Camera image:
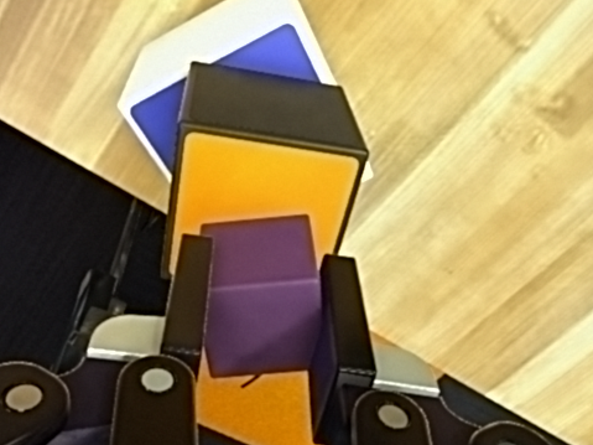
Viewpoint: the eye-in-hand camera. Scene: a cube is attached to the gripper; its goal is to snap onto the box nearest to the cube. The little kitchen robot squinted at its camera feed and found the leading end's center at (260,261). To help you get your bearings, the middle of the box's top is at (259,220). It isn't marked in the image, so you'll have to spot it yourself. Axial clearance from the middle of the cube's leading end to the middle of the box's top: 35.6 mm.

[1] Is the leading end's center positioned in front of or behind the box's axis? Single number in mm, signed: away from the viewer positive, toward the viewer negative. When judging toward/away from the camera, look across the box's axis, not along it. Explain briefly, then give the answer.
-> Leading end at (260,261), box at (259,220)
Gap along the axis ≈ 35.6 mm
Pushed straight on, it lands at (256,189)
Its miss has a component of 31.4 px toward the viewer
Scale that way ≈ 2.97 px/mm
Offset = 31.4 / 2.97 = 10.6 mm
=> -10.6
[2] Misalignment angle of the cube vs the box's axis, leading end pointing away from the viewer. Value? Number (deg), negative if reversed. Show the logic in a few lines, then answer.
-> If it were straight, the cube would be seen about 36° from end-on
It's seen about 36° from end-on
Its back end leans 36 - 36 = 0°
=> 0
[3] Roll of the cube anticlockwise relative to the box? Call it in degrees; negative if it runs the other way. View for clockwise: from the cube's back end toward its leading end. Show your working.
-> Across its leading end, its midline runs from (207,266) to (312,256)
Matched to the box, that would run from (207,254) to (311,268)
So it's rolled about 16° anticlockwise
=> 16
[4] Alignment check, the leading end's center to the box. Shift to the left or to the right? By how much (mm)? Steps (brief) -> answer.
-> Leading end at (260,261), box at (259,220)
Gap along the axis ≈ 35.6 mm
Pushed straight on, it lands at (256,189)
Its miss has a component of 1.4 px to the left
Scale that way ≈ 3.42 px/mm
Offset = 1.4 / 3.42 = 0.4 mm
=> 0.4 mm right
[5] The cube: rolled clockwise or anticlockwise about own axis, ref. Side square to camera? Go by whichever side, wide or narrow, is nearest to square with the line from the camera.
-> anticlockwise
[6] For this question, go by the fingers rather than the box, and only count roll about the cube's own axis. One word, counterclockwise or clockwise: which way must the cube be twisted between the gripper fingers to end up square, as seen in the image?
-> clockwise
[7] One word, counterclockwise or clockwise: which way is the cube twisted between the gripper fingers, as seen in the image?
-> counterclockwise
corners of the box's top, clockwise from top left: (177,121), (371,152), (325,300), (160,280)
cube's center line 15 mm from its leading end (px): (260,301)
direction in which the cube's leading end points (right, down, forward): [-0.02, -0.57, 0.82]
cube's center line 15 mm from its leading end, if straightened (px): (262,301)
